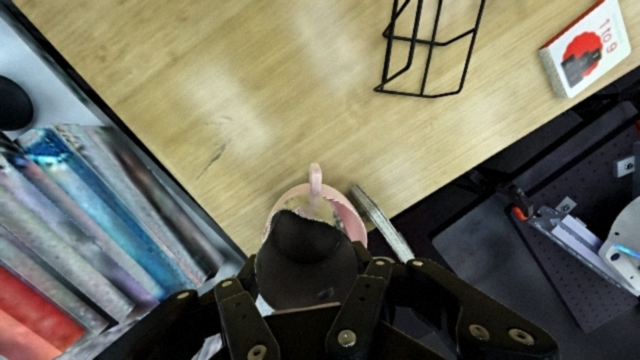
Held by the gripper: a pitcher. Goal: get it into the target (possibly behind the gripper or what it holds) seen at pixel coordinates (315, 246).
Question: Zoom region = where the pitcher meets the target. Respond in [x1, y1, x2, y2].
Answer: [140, 70, 430, 360]
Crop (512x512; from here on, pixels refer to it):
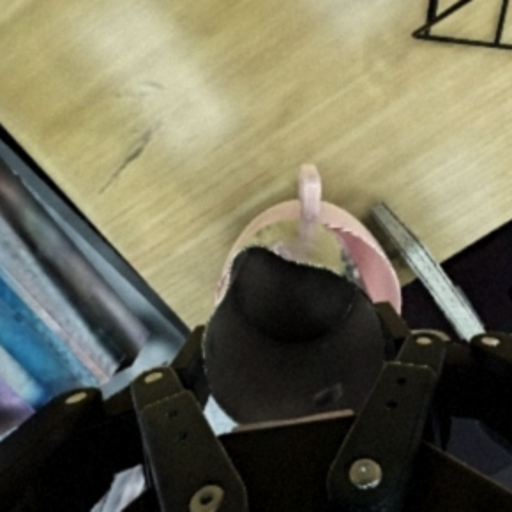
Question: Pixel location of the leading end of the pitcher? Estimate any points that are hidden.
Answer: (295, 281)
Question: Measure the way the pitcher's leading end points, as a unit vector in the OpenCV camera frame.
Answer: [-0.07, -0.07, 0.99]
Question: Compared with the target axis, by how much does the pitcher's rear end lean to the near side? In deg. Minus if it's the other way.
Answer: 11
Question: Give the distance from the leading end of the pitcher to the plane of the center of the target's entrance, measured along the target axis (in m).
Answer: 0.015 m
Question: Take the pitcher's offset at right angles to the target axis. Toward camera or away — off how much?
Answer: 31 mm toward the camera.
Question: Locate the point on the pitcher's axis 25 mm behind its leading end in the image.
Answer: (295, 296)
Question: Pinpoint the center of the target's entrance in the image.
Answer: (309, 311)
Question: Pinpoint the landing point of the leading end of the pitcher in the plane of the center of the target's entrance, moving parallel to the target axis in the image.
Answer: (294, 269)
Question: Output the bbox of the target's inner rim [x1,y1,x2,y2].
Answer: [216, 226, 398, 385]
